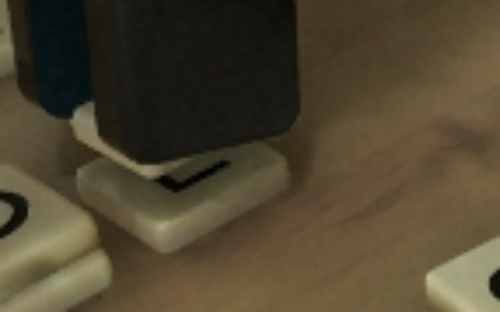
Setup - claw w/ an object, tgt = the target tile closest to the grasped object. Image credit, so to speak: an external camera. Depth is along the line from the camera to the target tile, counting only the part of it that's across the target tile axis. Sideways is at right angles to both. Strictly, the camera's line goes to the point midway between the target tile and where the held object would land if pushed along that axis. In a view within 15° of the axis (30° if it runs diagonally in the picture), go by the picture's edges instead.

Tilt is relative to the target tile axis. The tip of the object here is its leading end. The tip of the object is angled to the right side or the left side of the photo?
It is angled to the right side.
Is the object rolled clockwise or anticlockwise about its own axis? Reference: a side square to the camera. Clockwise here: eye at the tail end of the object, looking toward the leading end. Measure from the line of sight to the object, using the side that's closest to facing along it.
Anticlockwise
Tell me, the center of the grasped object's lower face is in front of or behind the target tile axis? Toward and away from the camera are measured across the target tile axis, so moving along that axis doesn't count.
In front
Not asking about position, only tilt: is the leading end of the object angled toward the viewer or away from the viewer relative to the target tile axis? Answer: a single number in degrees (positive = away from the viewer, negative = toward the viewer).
-5
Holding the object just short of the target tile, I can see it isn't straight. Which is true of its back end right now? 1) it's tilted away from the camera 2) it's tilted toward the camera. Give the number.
1
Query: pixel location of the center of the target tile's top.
[179, 162]
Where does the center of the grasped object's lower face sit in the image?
[182, 123]
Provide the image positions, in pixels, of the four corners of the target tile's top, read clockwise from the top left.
[67, 169], [200, 103], [291, 155], [156, 227]
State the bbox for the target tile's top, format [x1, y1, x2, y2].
[67, 103, 291, 227]
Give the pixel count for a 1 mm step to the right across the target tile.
8.6
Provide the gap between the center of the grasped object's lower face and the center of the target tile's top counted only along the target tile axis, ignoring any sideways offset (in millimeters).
7.5
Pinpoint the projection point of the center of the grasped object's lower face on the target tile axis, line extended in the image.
[166, 110]
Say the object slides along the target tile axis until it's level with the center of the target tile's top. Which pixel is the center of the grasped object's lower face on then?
[196, 175]
